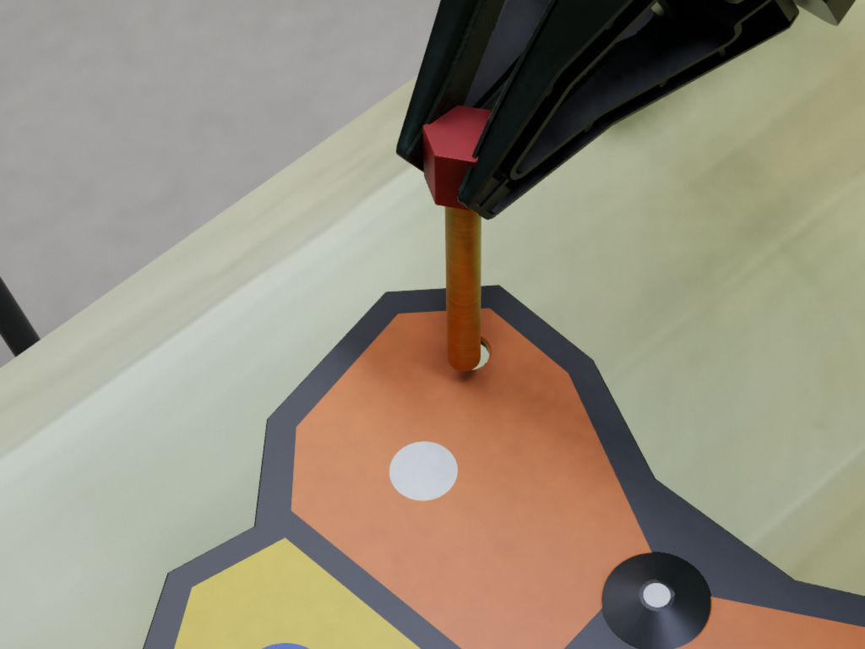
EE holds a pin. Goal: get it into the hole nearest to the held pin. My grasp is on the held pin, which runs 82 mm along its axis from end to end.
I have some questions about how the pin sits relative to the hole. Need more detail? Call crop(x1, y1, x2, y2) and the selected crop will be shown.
crop(370, 280, 540, 450)
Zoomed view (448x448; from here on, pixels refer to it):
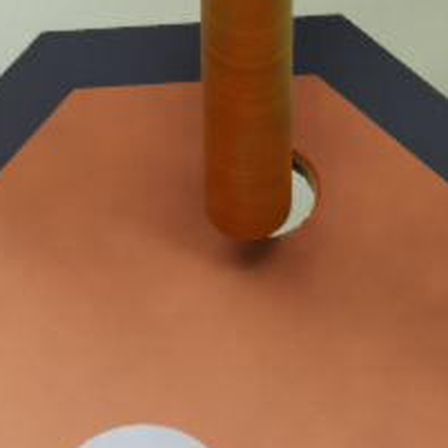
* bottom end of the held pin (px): [247, 213]
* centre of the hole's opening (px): [263, 190]
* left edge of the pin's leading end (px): [203, 215]
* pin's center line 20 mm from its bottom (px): [247, 83]
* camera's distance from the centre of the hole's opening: 48.8 cm
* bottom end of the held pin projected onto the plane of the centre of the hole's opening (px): [248, 236]
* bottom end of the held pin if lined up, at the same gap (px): [262, 168]
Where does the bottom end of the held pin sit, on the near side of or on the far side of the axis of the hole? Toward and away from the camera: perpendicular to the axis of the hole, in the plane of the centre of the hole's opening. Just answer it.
near side
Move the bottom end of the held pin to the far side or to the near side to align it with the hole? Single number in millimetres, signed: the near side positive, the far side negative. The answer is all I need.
-5.0
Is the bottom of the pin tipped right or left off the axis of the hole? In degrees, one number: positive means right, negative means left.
-1
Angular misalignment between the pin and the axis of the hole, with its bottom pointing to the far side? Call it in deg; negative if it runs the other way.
-2
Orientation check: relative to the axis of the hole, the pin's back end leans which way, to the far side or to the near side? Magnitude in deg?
2° to the far side
